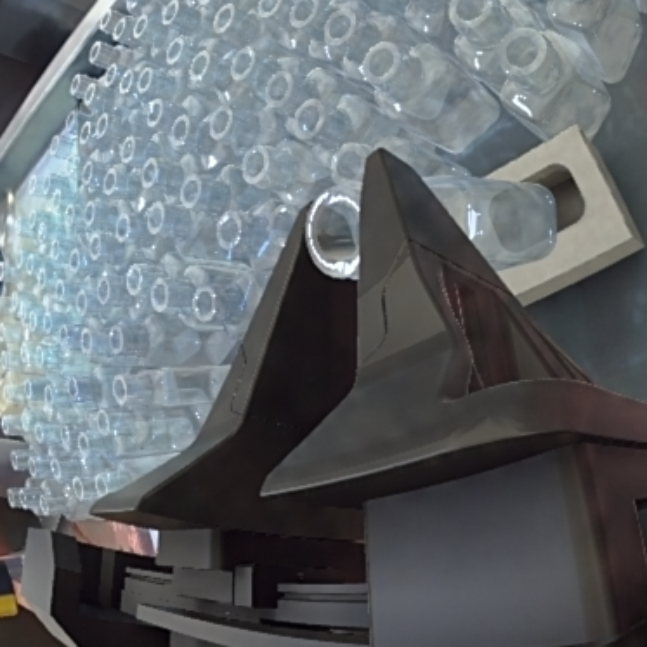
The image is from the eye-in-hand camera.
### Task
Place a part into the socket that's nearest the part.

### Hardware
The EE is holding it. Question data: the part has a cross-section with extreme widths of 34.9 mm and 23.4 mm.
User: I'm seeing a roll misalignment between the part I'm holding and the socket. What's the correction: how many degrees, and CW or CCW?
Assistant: 26° CCW

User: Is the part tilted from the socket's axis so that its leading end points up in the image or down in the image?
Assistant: up

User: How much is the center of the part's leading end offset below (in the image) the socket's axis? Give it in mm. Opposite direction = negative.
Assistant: 8.3

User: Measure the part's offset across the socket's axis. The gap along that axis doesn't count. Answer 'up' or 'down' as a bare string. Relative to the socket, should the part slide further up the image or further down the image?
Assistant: up

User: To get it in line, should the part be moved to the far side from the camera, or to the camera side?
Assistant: To the far side from the camera, 3.2 mm.

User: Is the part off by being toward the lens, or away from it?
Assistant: Toward the lens, 3.2 mm.

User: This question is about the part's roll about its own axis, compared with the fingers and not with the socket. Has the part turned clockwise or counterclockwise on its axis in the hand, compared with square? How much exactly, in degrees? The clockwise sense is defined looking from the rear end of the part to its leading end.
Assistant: clockwise, 29°

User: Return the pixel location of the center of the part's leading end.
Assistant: [507, 223]

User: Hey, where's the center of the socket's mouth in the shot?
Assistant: [535, 208]

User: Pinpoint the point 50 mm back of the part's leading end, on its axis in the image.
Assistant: [423, 228]

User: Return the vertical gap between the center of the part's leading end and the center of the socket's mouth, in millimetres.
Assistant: 30.3 mm

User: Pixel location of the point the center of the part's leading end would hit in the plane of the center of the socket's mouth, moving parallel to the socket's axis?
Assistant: [534, 232]
